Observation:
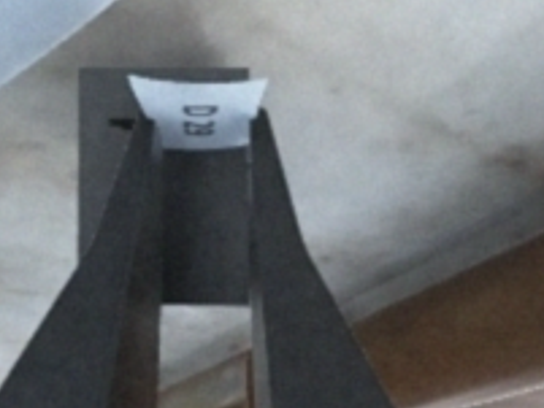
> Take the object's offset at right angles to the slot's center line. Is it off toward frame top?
No

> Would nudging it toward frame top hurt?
No

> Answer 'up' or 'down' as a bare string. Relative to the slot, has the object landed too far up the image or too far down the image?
down

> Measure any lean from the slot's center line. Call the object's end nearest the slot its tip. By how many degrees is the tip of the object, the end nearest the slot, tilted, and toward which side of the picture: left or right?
2° to the right

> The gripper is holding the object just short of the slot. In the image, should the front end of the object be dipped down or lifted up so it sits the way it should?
up

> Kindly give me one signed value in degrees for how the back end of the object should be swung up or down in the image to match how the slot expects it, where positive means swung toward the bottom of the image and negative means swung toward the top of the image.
+9°

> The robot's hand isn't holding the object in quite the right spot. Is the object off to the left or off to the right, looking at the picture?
It's off to the right.

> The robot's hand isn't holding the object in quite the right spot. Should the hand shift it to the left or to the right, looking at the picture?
It should shift it to the left.

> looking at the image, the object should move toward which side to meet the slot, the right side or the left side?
the left side
